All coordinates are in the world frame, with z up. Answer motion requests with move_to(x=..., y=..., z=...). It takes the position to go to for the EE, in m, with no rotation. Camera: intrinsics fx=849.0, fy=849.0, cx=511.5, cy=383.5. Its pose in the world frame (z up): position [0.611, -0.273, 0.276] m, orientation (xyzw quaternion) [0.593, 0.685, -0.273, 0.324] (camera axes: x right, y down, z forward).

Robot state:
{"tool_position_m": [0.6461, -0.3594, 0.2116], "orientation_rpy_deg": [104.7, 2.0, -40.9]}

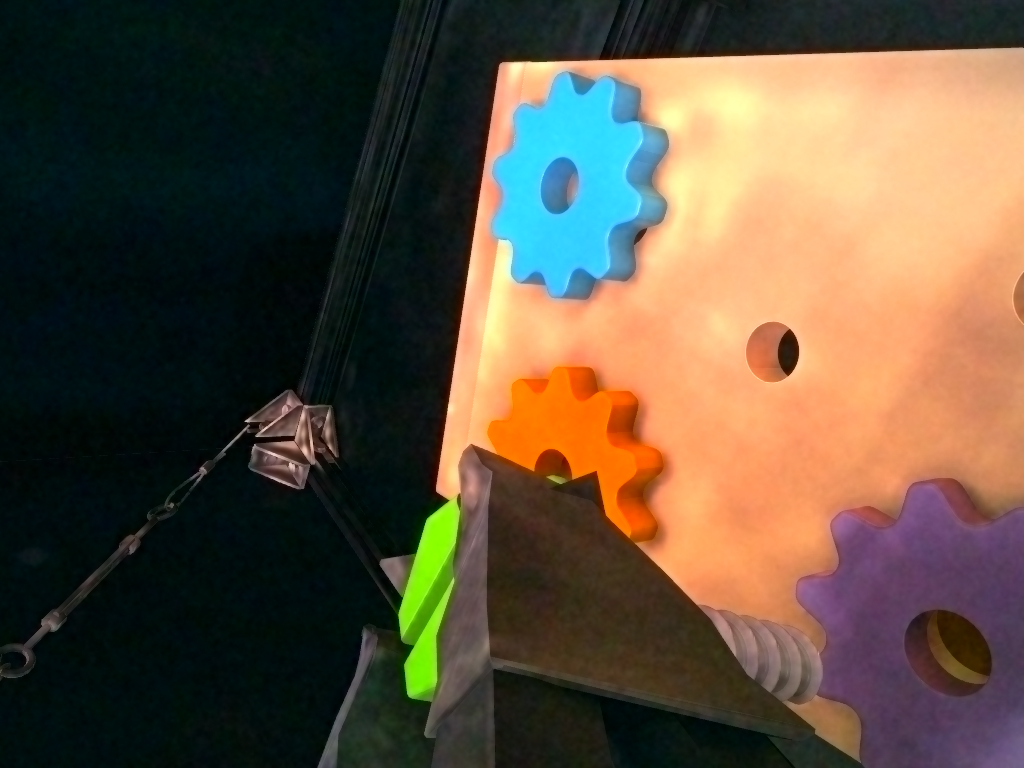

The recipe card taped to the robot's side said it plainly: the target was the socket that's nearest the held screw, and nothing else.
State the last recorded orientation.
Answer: [104.7, 2.0, -40.9]
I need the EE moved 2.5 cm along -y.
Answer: move_to(x=0.6461, y=-0.3844, z=0.2116)
